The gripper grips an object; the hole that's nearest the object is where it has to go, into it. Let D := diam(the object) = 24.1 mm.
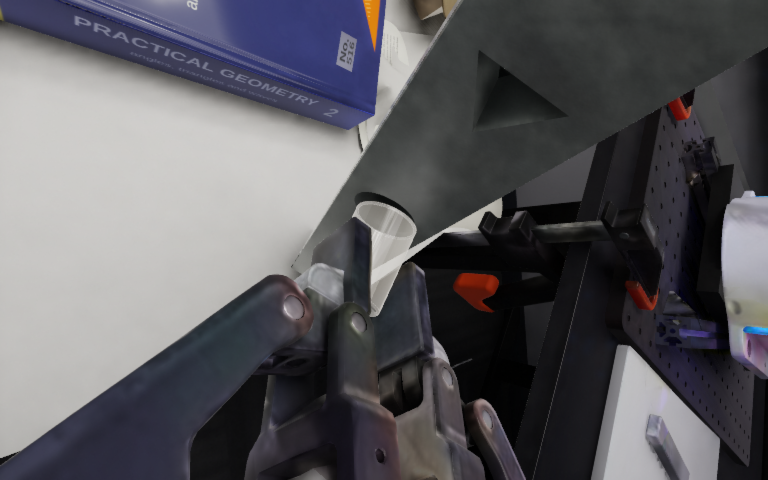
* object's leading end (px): (386, 220)
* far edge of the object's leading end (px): (379, 232)
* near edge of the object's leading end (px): (393, 206)
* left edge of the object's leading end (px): (356, 206)
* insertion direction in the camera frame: [0.43, -0.82, 0.37]
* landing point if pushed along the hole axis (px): (389, 214)
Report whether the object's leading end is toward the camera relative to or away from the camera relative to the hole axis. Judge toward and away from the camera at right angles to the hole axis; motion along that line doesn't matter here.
toward
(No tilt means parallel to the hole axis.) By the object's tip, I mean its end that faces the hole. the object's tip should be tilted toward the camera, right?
yes
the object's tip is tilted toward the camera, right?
no
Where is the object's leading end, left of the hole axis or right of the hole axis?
right
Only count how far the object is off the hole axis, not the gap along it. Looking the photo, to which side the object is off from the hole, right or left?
Right
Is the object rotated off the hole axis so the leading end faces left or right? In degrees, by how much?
left, 3.3 degrees
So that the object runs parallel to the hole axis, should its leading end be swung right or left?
right
